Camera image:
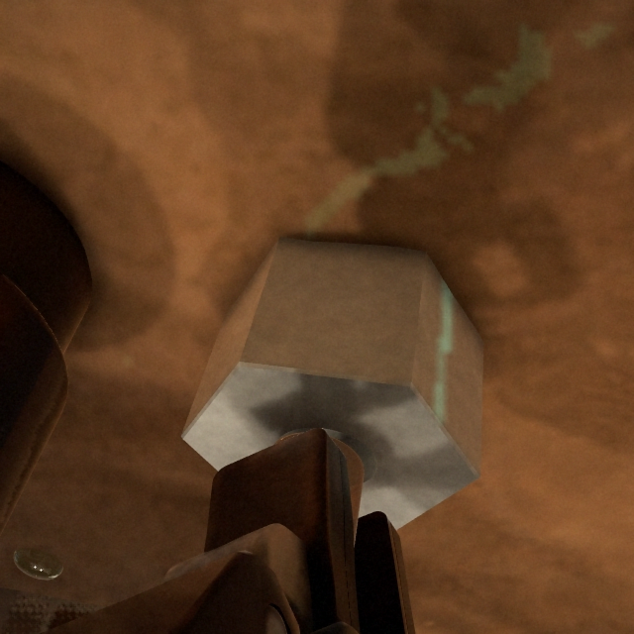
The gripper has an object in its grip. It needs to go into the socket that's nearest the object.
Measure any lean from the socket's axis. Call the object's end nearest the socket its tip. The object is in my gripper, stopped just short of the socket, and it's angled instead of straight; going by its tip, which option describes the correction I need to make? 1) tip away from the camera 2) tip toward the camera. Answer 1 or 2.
2
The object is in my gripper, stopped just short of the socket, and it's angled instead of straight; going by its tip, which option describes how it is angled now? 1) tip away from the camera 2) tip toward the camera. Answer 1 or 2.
1
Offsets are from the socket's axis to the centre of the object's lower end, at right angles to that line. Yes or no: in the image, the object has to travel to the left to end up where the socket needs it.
No
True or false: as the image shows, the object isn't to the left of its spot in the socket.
False
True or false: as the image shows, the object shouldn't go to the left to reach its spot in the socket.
True
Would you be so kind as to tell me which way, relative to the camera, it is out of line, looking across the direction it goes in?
Toward the camera
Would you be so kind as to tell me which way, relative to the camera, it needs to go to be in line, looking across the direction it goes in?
Away from the camera
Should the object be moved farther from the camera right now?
Yes
